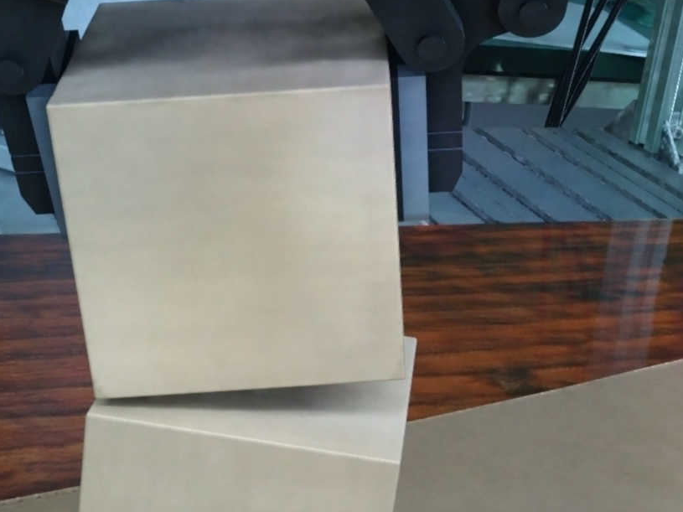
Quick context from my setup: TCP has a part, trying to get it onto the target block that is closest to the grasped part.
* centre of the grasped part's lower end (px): (258, 313)
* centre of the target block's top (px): (266, 371)
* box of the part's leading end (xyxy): [94, 241, 407, 400]
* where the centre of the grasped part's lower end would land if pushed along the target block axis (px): (253, 359)
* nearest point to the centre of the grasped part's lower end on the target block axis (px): (272, 325)
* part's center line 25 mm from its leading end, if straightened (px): (271, 201)

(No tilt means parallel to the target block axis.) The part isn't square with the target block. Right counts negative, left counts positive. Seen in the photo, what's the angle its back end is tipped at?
11°

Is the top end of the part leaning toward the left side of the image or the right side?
Left side

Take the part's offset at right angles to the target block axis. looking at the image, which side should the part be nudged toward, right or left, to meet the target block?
right

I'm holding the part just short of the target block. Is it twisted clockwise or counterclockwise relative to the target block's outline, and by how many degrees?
Counterclockwise, 6 degrees.

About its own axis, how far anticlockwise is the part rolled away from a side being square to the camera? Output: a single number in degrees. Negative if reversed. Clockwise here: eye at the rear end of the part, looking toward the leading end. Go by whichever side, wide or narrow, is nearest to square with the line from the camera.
-6

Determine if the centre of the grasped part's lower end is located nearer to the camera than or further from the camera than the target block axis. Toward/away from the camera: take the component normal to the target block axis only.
further

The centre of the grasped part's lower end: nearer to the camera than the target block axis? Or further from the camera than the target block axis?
further

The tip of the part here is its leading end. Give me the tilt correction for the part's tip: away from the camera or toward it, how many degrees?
Toward the camera, 7°

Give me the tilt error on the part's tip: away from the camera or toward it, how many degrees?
Away from the camera, 7°
